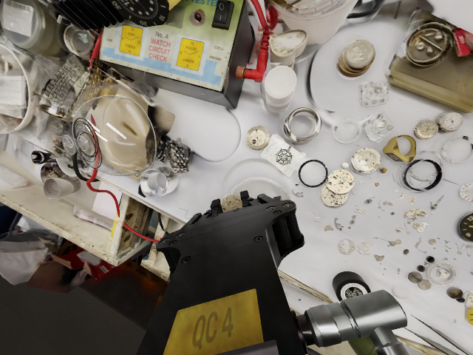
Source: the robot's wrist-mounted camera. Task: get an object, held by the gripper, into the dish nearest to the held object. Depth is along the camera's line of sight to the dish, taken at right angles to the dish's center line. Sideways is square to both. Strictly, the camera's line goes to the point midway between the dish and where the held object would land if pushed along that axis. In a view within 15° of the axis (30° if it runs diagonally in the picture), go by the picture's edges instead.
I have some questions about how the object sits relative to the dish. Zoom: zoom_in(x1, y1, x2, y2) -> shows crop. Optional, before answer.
zoom_in(120, 140, 300, 320)
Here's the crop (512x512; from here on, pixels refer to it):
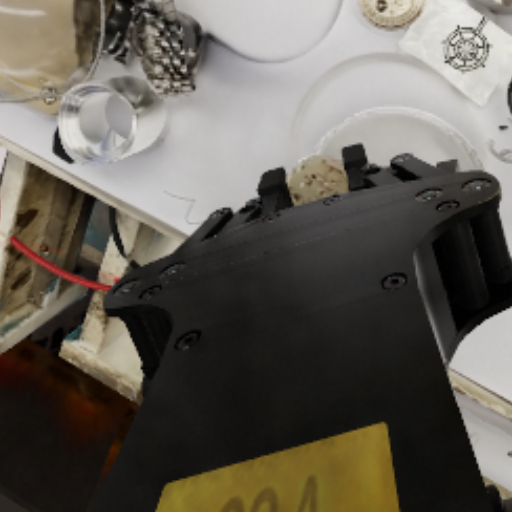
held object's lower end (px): (322, 190)
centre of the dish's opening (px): (391, 204)
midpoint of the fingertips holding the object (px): (319, 181)
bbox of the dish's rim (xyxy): [302, 113, 487, 292]
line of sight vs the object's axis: 22.9°
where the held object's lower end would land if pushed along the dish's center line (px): (335, 173)
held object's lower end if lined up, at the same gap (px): (385, 226)
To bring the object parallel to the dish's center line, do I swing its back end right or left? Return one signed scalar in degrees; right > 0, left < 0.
-3.1
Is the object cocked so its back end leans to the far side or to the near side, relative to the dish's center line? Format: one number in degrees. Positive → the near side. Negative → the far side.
-3.0
